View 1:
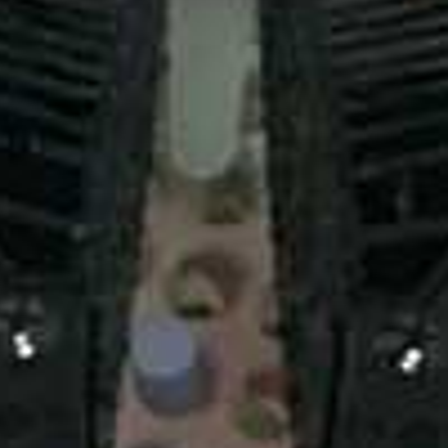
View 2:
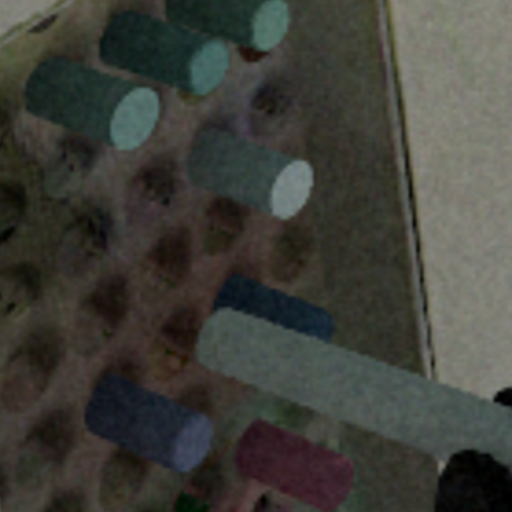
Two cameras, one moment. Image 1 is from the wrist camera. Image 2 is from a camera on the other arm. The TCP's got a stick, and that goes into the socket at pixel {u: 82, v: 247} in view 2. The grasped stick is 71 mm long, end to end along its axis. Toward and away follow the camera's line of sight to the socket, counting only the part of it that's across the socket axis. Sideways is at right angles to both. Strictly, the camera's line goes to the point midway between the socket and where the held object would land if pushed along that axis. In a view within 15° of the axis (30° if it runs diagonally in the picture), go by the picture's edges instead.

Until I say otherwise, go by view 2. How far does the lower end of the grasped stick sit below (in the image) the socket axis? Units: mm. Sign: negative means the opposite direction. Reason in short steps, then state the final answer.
Leading end at (215, 336), socket at (82, 247)
Gap along the axis ≈ 28.2 mm
Pushed straight in, it lands at (82, 279)
Its miss has a component of 30.0 px toward the bottom of the picture
Scale that way ≈ 7.78 px/mm
Offset = 30.0 / 7.78 = 3.9 mm
Final answer: 3.9

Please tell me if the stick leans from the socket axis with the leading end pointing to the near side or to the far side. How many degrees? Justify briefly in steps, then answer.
Leading end at (215, 336)
50 mm back along its center line: (490, 439)
If it were straight, that would be at (483, 450)
The difference has a component of 2.2 px to the far side
At about 4.22 px/mm, that's 2.2 / 4.22 = 0.5 mm
Its back end leans asin(0.5 / 50) = 1° that way, so its leading end points to the near side
Final answer: Near side, 1 degree

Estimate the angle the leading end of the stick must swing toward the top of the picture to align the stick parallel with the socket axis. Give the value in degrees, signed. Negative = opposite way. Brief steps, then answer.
Leading end at (215, 336)
50 mm back along its center line: (490, 439)
If it were straight, that would be at (483, 450)
The difference has a component of 13.5 px toward the top of the picture
At about 8.78 px/mm, that's 13.5 / 8.78 = 1.5 mm
Its back end leans asin(1.5 / 50) = 2° that way, so its leading end points toward the bottom of the picture
Final answer: 2

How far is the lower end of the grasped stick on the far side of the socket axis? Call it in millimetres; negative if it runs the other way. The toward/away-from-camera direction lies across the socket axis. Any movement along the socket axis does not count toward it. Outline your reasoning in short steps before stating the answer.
View 2: leading end at (215, 336), socket at (82, 247)
View 1: leading end at (201, 149), socket at (218, 196)
Let g be the gap along the axis, d the offset away from view 2's camera, and s the offset downward in view 2
s ≈ 3.9 mm
In view 2 it looks 22.6 mm out along the axis: 0.72 g + 0.69 d = 22.6
In view 1 it looks 5.6 mm out along the axis: 0.35 g - 0.84 d - 0.42 s = 5.6
Solving: g = 28.3 mm, d = 3.2 mm
Final answer: 3.2
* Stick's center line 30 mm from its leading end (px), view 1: (209, 40)
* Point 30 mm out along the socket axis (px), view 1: (218, 107)
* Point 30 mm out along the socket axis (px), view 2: (224, 306)
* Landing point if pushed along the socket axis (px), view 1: (203, 228)
